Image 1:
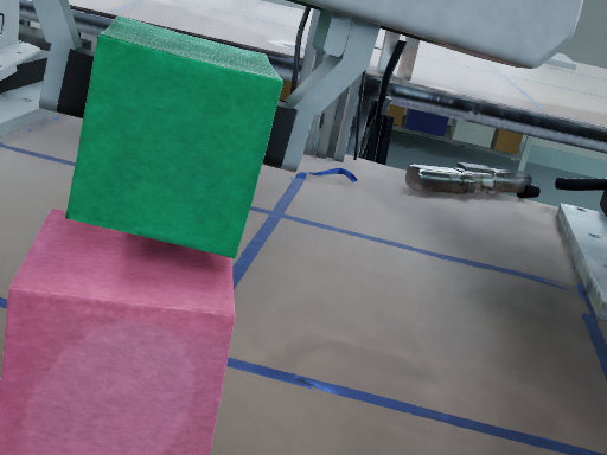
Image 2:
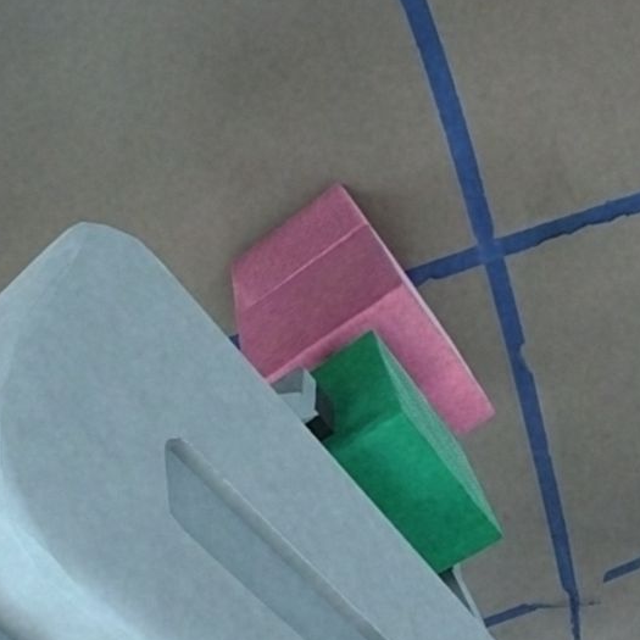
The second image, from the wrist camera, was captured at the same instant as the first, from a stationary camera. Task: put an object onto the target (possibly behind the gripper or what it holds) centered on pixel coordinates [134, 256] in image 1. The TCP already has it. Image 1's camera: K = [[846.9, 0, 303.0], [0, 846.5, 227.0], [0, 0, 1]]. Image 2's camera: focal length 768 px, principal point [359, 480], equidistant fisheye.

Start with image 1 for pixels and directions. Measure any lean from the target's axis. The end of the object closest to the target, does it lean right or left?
It leans left.

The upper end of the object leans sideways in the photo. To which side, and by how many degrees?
Right, 6°

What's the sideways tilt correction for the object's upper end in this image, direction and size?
Left, 6°

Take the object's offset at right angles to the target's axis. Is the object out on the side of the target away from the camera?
Yes

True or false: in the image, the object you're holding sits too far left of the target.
False

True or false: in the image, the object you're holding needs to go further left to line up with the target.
True

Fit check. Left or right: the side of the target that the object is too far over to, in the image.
Right
